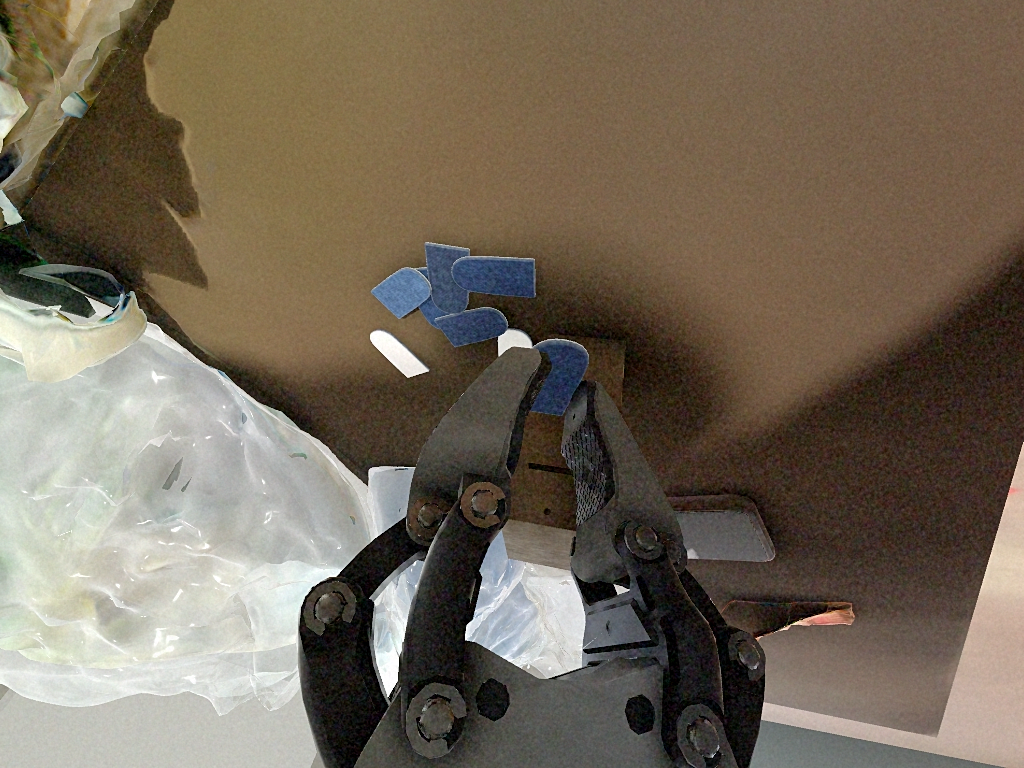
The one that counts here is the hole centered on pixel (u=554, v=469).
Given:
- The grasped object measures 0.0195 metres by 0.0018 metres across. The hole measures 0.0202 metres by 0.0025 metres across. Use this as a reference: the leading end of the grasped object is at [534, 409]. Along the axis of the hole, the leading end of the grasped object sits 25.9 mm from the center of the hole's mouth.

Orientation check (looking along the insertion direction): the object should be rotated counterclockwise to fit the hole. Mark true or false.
False
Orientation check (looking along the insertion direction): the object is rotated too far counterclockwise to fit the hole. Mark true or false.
True
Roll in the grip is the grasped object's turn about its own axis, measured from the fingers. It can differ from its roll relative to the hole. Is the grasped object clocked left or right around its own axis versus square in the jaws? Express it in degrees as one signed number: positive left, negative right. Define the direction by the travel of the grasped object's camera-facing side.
-1
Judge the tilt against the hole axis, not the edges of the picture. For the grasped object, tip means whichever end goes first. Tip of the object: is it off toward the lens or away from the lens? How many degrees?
Away from the lens, 6°
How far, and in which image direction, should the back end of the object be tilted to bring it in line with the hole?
15° to the left
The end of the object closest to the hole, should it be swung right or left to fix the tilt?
It should be swung right.
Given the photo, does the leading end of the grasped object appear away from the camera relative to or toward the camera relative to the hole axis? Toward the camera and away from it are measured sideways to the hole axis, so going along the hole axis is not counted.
Away
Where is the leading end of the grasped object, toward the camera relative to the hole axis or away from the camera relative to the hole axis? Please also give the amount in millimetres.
Away, 8.4 mm
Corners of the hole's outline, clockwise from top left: [528, 462], [582, 470], [581, 476], [527, 468]
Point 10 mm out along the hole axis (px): [554, 455]
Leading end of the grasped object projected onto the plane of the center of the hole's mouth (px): [536, 450]
